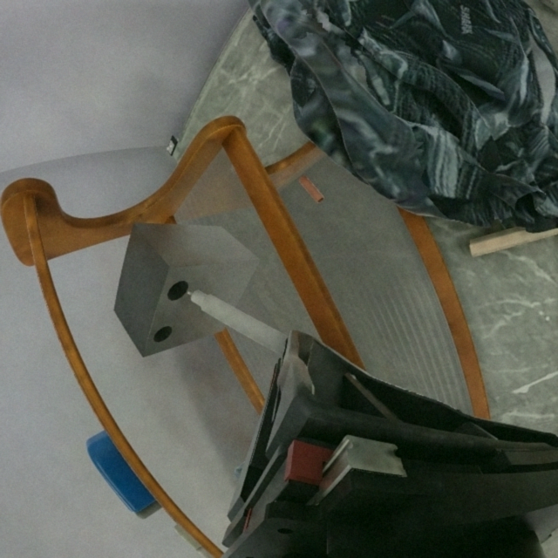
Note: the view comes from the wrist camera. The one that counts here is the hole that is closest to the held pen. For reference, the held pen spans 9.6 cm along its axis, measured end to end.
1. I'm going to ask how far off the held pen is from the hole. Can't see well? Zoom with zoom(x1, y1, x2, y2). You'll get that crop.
zoom(140, 250, 250, 360)
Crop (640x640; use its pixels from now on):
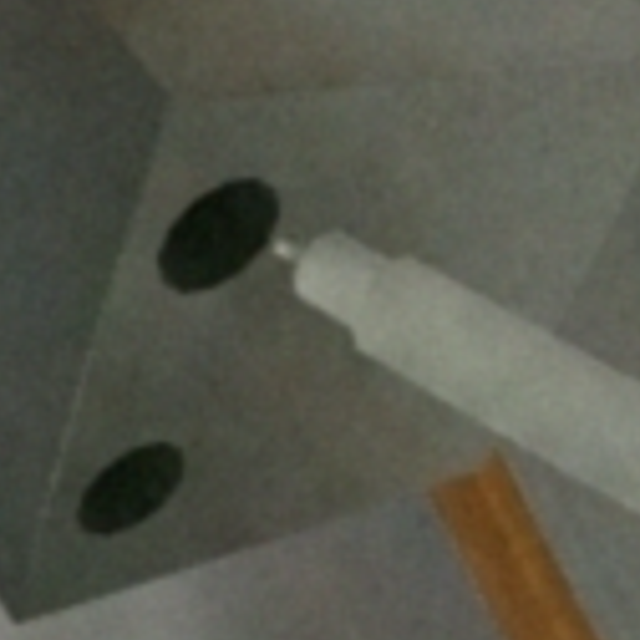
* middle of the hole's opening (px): (219, 236)
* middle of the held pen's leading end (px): (278, 239)
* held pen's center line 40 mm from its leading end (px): (615, 434)
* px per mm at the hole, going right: 10.4
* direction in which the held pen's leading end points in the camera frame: [-0.86, -0.40, 0.32]
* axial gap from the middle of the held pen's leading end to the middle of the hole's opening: 2 mm
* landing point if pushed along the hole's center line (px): (267, 227)
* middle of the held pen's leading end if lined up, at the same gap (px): (230, 249)
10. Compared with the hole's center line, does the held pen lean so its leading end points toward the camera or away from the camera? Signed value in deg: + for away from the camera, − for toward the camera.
1.7
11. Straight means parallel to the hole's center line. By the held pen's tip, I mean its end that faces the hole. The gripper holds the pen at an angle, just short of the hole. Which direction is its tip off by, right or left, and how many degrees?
Left, 14.8 degrees
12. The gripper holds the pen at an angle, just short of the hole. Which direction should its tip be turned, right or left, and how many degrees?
Right, 14.8 degrees
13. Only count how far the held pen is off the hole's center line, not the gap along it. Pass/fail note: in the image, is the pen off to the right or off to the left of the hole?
Off to the right
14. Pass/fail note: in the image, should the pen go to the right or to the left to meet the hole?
To the left
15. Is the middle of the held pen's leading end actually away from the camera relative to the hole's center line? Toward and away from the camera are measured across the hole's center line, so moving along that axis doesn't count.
yes
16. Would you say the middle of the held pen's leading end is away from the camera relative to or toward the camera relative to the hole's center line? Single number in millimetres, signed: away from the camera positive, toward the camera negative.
4
